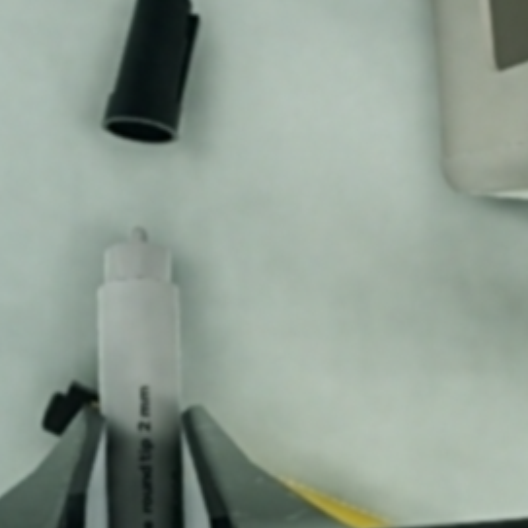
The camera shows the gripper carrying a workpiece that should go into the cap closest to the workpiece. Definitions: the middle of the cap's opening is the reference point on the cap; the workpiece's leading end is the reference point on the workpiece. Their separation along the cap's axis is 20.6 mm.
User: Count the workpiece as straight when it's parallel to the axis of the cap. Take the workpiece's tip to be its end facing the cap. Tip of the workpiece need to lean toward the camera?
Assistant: Yes
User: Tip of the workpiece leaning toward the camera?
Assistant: No
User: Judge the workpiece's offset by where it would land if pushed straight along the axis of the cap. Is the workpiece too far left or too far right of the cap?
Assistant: right
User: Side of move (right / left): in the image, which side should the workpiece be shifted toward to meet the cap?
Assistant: Left
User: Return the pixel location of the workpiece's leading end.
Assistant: (138, 227)
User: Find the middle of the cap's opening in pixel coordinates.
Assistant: (139, 131)
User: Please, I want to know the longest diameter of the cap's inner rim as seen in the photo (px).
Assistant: 67 px
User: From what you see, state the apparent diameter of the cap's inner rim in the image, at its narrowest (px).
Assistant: 20 px
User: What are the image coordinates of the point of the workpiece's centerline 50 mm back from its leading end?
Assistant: (144, 477)
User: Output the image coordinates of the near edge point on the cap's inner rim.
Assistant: (141, 121)
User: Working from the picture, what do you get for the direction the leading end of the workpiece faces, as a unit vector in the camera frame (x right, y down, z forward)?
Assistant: [-0.03, -0.99, 0.11]
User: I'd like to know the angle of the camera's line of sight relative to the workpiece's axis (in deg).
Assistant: 70°
